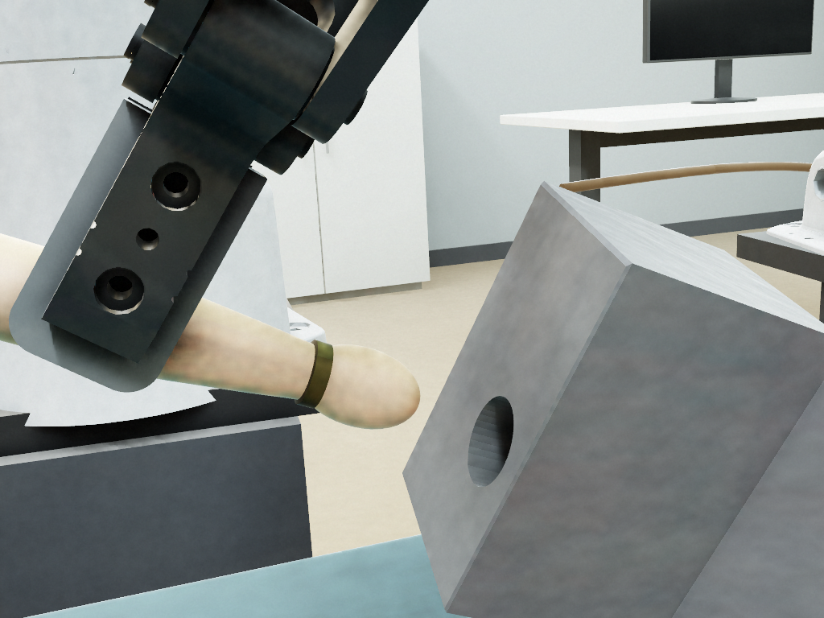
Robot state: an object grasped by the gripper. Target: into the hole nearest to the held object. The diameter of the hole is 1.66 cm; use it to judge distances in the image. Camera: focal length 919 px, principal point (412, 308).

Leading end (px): (417, 402)
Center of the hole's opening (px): (489, 441)
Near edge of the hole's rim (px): (510, 447)
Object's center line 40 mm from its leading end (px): (193, 340)
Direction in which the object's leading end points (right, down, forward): [0.90, 0.28, 0.32]
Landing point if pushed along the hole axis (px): (491, 423)
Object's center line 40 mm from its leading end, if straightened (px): (193, 340)

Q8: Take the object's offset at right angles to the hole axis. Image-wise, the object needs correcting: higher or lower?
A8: Lower

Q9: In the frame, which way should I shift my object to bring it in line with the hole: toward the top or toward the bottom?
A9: bottom

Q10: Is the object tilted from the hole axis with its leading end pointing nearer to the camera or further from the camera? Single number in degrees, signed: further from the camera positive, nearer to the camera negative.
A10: -1

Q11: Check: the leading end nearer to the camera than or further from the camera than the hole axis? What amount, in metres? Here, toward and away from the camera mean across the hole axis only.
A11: Further, 0.001 m

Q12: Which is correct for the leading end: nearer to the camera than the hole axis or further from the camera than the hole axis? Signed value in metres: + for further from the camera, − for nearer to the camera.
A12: 0.001

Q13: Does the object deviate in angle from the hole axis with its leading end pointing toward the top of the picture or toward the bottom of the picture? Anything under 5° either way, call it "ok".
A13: ok
